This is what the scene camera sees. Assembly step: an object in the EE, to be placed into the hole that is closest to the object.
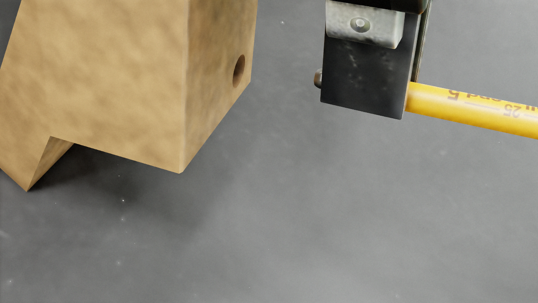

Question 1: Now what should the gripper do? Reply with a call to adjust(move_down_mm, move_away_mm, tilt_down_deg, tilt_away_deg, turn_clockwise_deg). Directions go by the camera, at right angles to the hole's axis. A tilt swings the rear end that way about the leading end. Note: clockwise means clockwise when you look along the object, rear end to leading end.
adjust(3.5, 1.7, 2, 2, 0)
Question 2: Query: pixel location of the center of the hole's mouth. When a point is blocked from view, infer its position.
(238,71)
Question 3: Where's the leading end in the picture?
(315,77)
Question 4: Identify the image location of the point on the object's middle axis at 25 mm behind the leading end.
(409,96)
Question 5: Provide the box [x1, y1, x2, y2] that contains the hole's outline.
[232, 54, 245, 88]
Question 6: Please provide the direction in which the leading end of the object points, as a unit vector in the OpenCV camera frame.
[-0.94, -0.22, 0.25]
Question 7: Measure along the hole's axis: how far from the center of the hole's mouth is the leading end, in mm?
21.4 mm
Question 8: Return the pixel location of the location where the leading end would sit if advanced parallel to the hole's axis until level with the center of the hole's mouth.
(240,58)
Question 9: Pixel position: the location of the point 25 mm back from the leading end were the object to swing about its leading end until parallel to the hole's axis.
(408,100)
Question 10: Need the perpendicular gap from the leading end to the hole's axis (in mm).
3.9 mm
